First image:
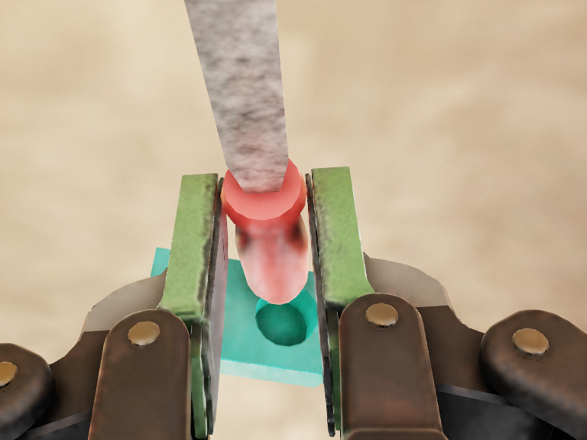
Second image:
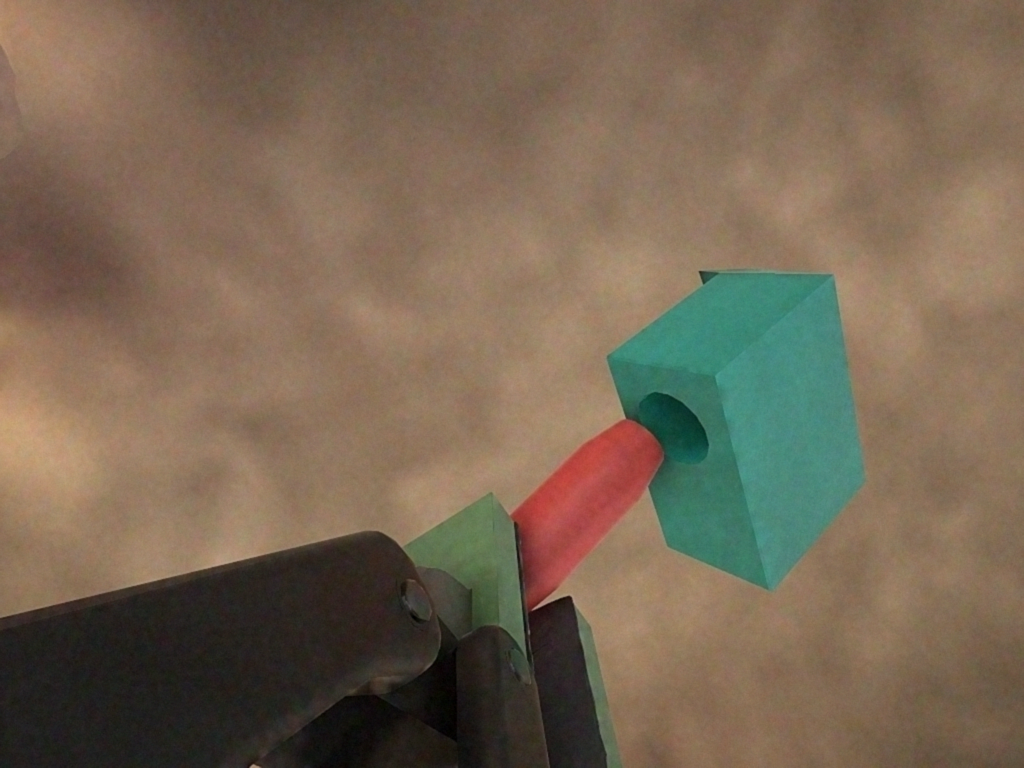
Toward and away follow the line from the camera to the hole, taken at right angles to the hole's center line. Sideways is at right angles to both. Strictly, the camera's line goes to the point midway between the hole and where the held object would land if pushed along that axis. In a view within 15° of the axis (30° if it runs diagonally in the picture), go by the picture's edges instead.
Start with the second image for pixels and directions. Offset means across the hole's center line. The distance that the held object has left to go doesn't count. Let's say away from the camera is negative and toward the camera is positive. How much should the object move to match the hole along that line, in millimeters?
+8.0 mm
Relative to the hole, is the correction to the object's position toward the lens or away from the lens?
Toward the lens
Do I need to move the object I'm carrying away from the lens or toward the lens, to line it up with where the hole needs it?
I need to move it toward the lens.
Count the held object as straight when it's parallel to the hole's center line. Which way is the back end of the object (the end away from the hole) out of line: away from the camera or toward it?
Away from the camera
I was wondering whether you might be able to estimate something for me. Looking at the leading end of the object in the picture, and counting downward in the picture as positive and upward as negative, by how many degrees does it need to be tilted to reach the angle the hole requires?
+5°
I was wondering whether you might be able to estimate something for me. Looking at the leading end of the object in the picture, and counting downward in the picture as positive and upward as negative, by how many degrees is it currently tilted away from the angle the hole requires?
-5°
